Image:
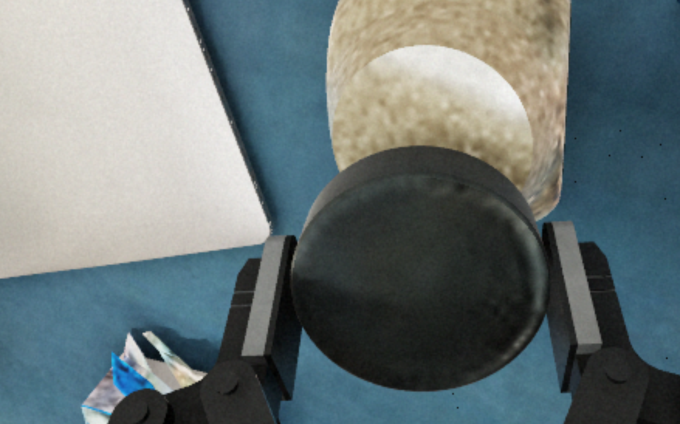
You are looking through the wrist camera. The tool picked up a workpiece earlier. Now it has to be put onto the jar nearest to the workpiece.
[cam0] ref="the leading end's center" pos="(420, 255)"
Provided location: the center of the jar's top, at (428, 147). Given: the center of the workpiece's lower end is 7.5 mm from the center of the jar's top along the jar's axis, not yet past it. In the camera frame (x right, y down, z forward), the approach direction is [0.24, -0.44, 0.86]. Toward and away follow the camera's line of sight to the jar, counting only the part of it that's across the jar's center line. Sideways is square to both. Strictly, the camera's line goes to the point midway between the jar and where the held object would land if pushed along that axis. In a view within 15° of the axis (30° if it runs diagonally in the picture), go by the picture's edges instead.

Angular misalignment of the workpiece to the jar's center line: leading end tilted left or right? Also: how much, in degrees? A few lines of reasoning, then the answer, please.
Leading end at (420, 255)
10 mm back along its center line: (419, 275)
If it were straight, that would be at (412, 275)
The difference has a component of 6.9 px right
At about 3.81 px/mm, that's 6.9 / 3.81 = 1.8 mm
Its back end leans asin(1.8 / 10) = 10° that way, so its leading end points left
Answer: left, 10 degrees

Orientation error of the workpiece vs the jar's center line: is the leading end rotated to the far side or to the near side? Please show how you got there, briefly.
Leading end at (420, 255)
10 mm back along its center line: (419, 275)
If it were straight, that would be at (412, 275)
The difference has a component of 2.4 px to the near side
At about 3.13 px/mm, that's 2.4 / 3.13 = 0.8 mm
Its back end leans asin(0.8 / 10) = 5° that way, so its leading end points to the far side
Answer: far side

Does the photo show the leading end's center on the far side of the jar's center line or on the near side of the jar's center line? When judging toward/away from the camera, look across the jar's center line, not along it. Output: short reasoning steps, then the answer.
Leading end at (420, 255), jar at (428, 147)
Gap along the axis ≈ 7.5 mm
Pushed straight on, it lands at (425, 242)
Its miss has a component of 87.3 px to the far side
Scale that way ≈ 3.19 px/mm
Offset = 87.3 / 3.19 = 27.4 mm
Answer: far side
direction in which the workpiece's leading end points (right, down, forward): [0.05, -0.45, 0.89]
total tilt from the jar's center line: 11 degrees
